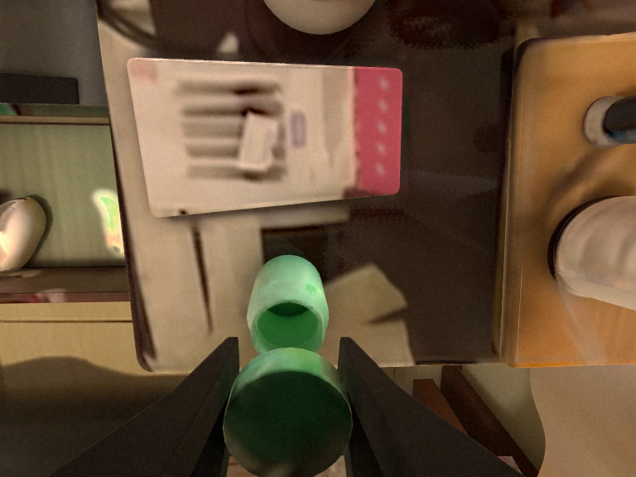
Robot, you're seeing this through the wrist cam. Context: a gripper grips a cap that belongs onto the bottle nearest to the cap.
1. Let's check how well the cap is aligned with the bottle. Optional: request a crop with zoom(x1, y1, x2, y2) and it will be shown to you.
zoom(220, 230, 440, 450)
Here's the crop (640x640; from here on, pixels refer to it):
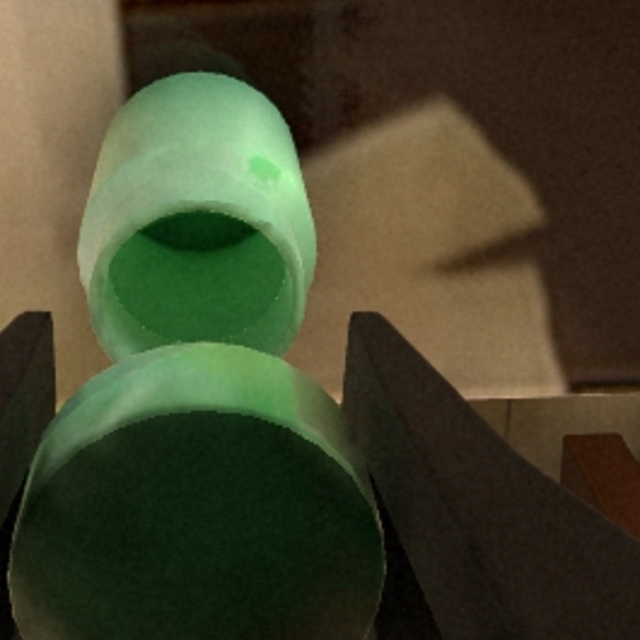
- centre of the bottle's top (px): (197, 302)
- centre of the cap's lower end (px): (199, 493)
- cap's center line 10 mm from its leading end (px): (199, 572)
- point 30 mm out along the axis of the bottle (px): (197, 458)
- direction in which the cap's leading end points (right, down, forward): [-0.07, -0.22, 0.97]
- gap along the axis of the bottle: 32.0 mm
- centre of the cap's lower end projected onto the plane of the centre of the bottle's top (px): (199, 319)
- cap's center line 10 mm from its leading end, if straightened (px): (199, 573)
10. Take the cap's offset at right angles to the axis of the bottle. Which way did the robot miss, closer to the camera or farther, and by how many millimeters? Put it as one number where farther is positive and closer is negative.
+2.1 mm
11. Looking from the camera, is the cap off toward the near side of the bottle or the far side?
Far side
